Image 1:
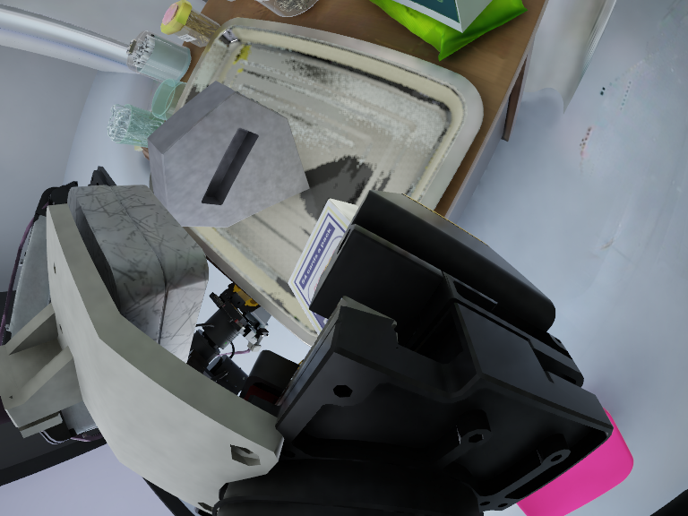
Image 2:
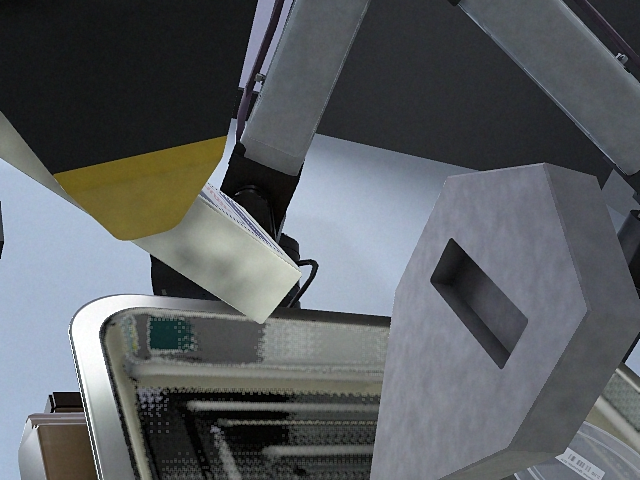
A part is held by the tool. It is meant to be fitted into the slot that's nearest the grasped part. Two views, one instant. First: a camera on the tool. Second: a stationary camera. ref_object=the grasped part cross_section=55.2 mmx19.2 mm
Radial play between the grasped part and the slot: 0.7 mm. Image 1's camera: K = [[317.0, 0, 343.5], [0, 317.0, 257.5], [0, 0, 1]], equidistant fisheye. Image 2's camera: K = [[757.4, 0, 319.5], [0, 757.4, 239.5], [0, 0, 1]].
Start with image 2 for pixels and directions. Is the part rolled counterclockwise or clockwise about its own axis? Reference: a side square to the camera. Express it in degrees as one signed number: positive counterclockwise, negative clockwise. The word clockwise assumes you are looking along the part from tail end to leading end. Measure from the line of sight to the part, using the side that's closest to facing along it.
-8
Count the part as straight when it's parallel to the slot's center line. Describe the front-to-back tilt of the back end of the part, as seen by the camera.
Leaning toward the camera
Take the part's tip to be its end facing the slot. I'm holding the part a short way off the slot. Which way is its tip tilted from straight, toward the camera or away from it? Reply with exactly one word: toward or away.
away
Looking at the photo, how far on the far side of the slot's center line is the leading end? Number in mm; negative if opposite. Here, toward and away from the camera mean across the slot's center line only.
-0.1
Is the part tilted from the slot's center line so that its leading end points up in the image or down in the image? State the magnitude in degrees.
down, 22°
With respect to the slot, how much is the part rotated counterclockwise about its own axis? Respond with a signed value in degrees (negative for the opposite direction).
+9
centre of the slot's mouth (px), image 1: (229, 168)
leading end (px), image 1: (320, 244)
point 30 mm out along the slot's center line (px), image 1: (255, 191)
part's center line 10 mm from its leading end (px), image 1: (328, 255)
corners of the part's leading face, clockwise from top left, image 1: (327, 196), (356, 204), (313, 284), (286, 283)
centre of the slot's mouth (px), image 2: (474, 298)
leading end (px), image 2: (253, 262)
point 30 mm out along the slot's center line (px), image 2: (404, 287)
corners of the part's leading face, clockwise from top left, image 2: (245, 208), (305, 274), (262, 327), (210, 252)
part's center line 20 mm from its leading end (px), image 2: (204, 228)
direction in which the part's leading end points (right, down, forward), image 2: [0.67, 0.52, 0.53]
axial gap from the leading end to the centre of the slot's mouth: 86.2 mm
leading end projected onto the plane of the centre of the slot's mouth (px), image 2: (474, 298)
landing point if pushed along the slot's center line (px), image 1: (229, 168)
